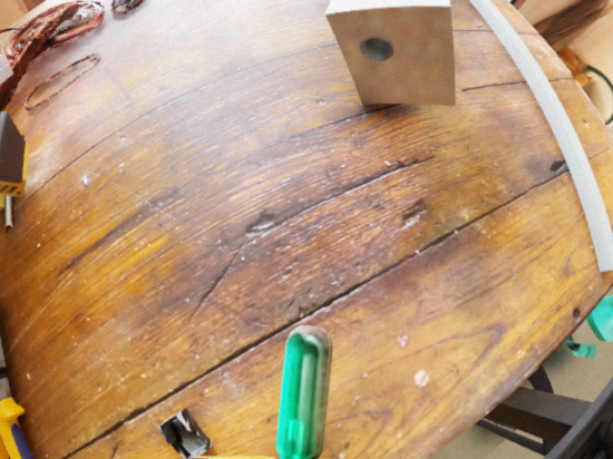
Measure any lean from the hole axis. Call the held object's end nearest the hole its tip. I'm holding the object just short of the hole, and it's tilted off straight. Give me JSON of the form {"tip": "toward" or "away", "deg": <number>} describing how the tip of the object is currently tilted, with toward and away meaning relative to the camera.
{"tip": "away", "deg": 7}
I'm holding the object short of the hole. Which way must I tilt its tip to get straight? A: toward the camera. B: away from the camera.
A
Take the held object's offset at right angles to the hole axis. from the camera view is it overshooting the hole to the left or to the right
to the left
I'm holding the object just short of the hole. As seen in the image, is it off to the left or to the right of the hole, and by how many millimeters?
To the left, 4 mm
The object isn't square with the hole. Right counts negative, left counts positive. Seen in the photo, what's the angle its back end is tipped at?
-5°
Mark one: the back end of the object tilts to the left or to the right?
right
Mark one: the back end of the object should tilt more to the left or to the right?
left
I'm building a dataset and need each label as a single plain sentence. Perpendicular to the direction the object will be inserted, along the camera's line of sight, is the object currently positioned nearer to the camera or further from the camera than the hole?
It is positioned nearer to the camera.
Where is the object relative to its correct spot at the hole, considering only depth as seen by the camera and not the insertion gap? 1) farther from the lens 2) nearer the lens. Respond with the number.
2
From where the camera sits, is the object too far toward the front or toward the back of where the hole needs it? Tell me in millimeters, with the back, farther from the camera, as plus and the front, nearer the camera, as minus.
-8 mm
